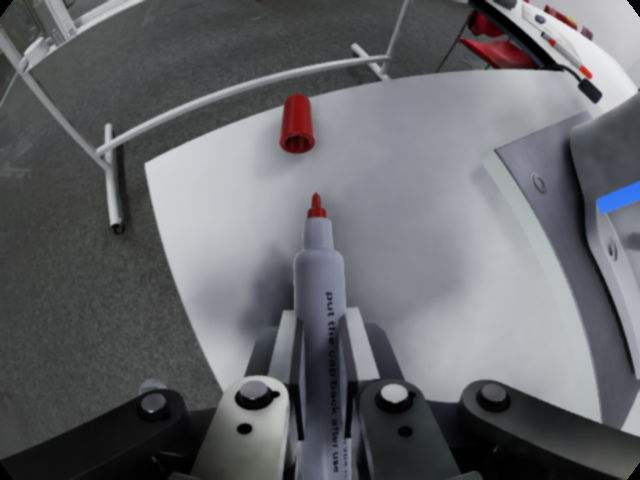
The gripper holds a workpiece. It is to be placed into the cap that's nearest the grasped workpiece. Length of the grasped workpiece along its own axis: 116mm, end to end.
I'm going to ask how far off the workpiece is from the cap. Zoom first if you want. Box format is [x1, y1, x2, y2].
[220, 40, 440, 260]
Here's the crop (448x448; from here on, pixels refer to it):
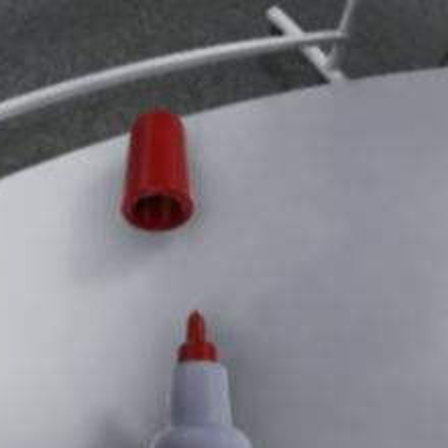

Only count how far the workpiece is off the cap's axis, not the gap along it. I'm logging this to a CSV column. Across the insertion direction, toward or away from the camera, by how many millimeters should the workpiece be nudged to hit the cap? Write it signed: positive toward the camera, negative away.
-6.7

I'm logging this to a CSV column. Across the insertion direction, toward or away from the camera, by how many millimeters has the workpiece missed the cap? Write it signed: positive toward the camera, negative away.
6.7

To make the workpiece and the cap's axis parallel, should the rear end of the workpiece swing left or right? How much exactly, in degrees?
0°

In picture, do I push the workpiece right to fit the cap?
No
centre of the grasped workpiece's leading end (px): [195, 309]
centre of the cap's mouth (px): [157, 212]
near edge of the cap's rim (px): [156, 195]
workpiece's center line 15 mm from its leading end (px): [198, 385]
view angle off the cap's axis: 52°
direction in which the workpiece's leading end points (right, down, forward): [-0.04, -0.95, 0.30]

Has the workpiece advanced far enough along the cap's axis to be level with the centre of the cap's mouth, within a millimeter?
no
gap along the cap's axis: 28.3 mm
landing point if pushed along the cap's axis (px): [190, 192]
